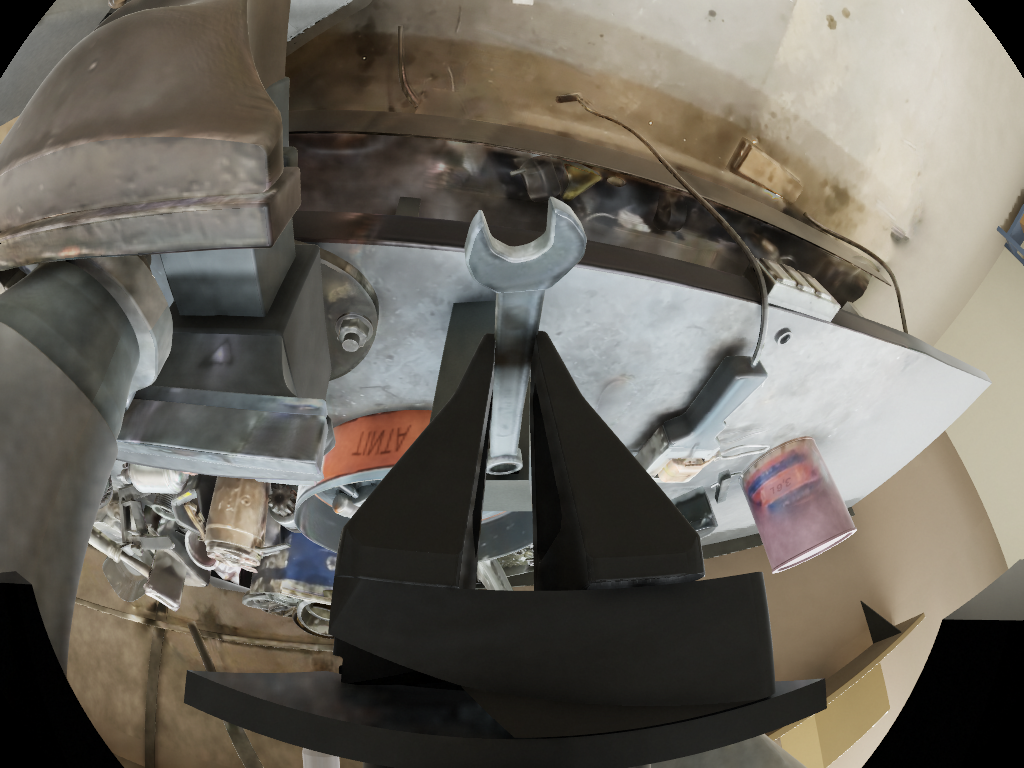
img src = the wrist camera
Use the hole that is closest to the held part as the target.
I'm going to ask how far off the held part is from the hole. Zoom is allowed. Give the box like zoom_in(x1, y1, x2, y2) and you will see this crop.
zoom_in(440, 370, 600, 530)
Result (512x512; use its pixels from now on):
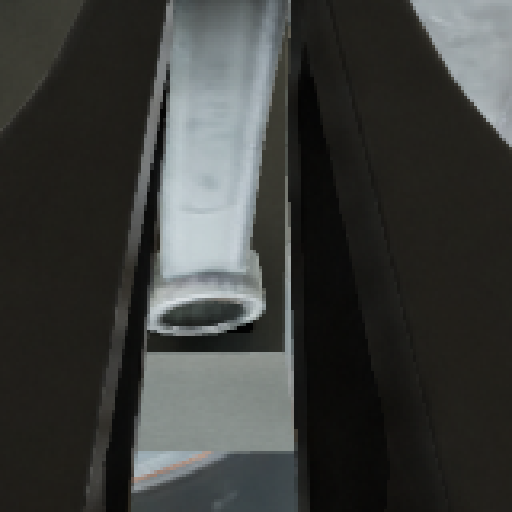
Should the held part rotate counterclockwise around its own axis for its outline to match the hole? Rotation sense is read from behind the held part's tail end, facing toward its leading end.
No
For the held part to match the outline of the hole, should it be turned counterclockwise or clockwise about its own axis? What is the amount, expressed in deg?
9° clockwise
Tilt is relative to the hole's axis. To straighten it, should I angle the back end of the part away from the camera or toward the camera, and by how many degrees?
Away from the camera, 11 degrees
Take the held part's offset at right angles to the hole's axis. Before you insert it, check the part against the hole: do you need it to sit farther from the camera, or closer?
Farther
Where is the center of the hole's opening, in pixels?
(190, 304)
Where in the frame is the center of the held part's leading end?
(198, 309)
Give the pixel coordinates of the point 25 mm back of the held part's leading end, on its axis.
(204, 254)
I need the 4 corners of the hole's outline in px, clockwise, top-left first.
(130, 276), (254, 275), (253, 332), (125, 333)
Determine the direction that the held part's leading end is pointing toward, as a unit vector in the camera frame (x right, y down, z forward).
[-0.06, 0.50, 0.86]
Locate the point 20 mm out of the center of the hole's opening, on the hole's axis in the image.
(176, 242)
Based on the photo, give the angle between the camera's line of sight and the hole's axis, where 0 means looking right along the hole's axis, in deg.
29
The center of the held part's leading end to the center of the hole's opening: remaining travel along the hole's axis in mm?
4 mm
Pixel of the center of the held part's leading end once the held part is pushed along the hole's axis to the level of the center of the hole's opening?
(200, 321)
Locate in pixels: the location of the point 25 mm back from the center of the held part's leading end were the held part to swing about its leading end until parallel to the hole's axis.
(180, 228)
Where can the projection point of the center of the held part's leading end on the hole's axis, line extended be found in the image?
(187, 292)
